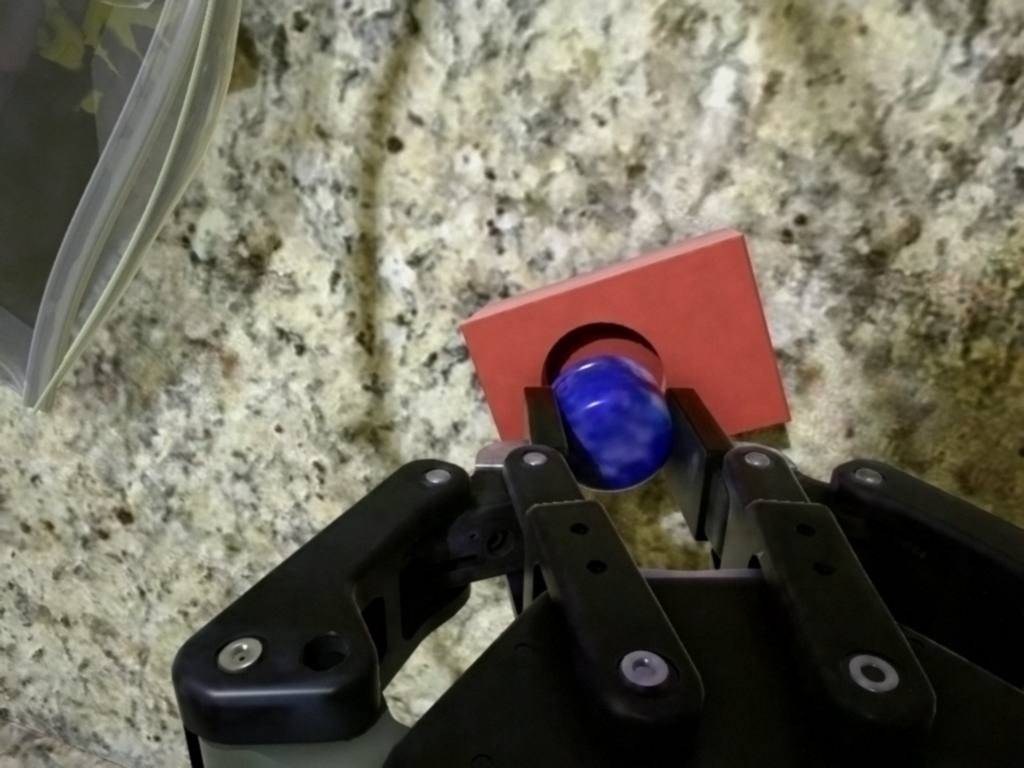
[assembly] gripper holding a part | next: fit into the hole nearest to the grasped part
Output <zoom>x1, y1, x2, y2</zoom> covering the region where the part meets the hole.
<zoom>490, 290, 720, 520</zoom>
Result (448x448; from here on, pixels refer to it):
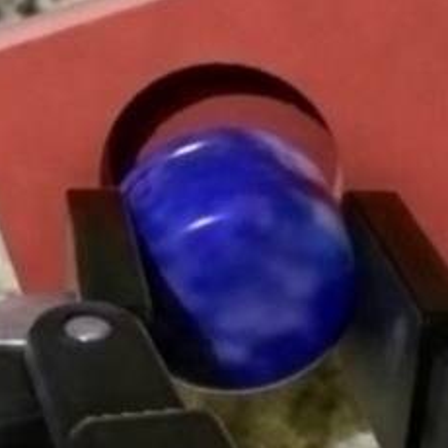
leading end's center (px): [220, 225]
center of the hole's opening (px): [218, 181]
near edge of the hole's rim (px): [236, 63]
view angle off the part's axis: 34 deg
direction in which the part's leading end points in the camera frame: [-0.02, -0.51, 0.86]
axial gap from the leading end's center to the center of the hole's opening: 0.99 cm
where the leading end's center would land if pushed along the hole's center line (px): [223, 204]
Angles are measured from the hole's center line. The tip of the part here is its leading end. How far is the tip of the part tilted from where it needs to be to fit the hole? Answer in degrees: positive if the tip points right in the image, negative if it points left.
-12°
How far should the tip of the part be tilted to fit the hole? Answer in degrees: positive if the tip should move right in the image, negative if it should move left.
+12°
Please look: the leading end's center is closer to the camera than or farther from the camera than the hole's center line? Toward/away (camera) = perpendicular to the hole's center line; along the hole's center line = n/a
farther
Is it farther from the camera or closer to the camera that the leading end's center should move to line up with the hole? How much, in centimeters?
0.33 cm closer
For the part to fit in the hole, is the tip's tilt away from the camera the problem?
No
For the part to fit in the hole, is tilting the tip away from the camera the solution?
Yes
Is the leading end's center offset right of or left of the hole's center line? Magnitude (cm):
0.11 cm right
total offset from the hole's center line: 0.35 cm
